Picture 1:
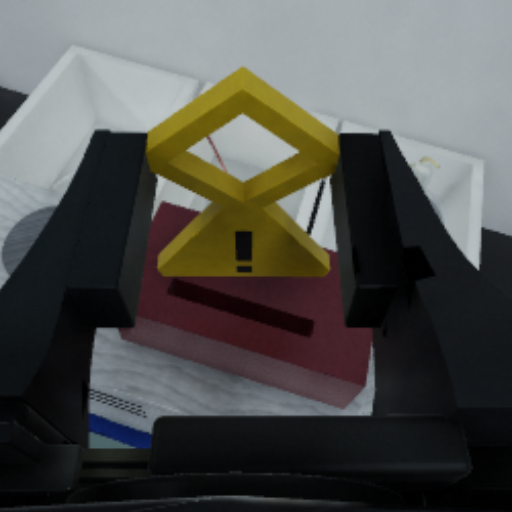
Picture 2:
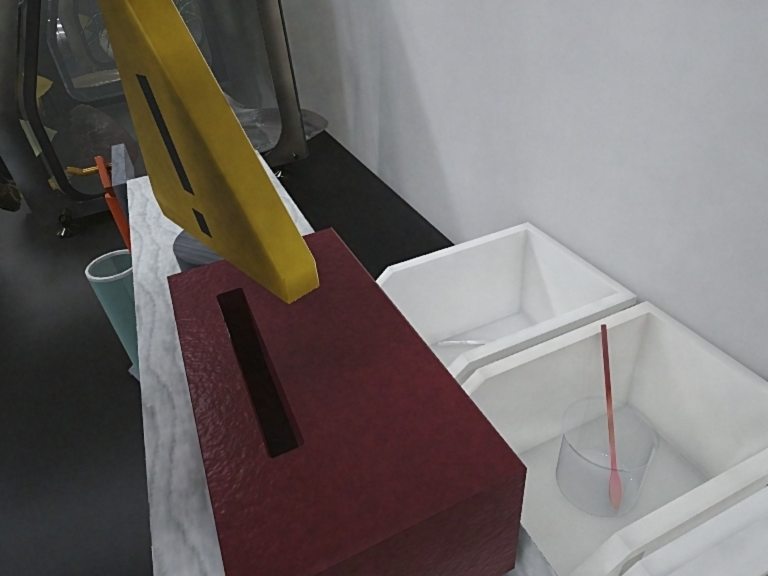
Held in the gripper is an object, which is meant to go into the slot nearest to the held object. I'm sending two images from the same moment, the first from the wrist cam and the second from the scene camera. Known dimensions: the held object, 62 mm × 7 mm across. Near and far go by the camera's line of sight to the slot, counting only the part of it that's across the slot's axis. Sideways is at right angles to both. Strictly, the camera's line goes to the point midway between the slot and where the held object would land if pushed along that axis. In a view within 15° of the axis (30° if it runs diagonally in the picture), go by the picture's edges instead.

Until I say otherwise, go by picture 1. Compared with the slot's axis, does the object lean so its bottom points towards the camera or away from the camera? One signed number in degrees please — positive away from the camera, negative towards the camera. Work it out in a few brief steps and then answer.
If it were straight, the object would be seen about 27° from end-on
It's seen about 24° from end-on
Its top leans 27 - 24 = 3° towards the camera, so its bottom points away from the camera
Final answer: 3

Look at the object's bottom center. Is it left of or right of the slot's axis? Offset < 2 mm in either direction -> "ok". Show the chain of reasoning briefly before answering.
Bottom at (244, 268), slot at (240, 307)
Gap along the axis ≈ 30.4 mm
Pushed straight in, it lands at (240, 301)
Its miss has a component of 1.2 px left
Scale that way ≈ 2.4 px/mm
Offset = 1.2 / 2.4 = 0.5 mm
Final answer: ok

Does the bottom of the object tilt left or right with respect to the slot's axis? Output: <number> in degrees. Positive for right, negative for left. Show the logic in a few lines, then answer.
Bottom at (244, 268)
50 mm back along its center line: (243, 197)
If it were straight, that would be at (254, 191)
The difference has a component of 9.8 px left
At about 3.43 px/mm, that's 9.8 / 3.43 = 2.9 mm
Its top leans asin(2.9 / 50) = 3° that way, so its bottom points right
Final answer: 3

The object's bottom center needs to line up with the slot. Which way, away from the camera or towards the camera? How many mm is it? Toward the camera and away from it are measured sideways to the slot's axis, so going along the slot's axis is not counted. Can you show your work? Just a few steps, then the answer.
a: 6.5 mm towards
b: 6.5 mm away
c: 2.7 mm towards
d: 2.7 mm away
Picture 1: bottom at (244, 268), slot at (240, 307)
Picture 2: bottom at (229, 246), slot at (252, 356)
Let g be the gap along the axis, d the offset away from picture 1's camera, and s the offset to the right in picture 1
s ≈ -0.5 mm
In picture 1 it looks 14.1 mm out along the axis: 0.38 g + 0.92 d = 14.1
In picture 2 it looks 23.9 mm out along the axis: 0.76 g + 0.13 d - 0.63 s = 23.9
Solving: g = 30.6 mm, d = 2.7 mm
Final answer: c

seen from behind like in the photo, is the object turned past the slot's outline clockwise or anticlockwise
anticlockwise

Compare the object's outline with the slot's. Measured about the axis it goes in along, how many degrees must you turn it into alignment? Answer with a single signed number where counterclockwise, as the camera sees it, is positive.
-16 degrees
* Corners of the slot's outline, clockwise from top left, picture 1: (172, 277), (315, 321), (311, 338), (166, 293)
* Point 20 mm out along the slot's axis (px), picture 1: (243, 287)
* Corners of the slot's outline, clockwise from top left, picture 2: (215, 295), (241, 287), (305, 444), (269, 459)
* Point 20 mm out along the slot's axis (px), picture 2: (231, 291)
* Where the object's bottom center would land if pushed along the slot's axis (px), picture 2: (262, 350)

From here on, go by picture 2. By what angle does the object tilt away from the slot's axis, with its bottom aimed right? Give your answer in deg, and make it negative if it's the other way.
4

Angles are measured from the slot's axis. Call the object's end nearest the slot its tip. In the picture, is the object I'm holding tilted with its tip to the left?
No

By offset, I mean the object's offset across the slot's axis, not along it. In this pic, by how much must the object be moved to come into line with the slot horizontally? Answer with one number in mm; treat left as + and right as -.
+2.6 mm

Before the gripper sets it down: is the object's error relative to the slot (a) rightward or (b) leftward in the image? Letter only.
a

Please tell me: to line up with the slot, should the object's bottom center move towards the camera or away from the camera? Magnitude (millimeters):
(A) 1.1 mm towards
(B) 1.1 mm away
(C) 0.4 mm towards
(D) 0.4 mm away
A

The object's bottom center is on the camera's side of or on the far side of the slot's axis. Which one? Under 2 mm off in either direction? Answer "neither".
neither
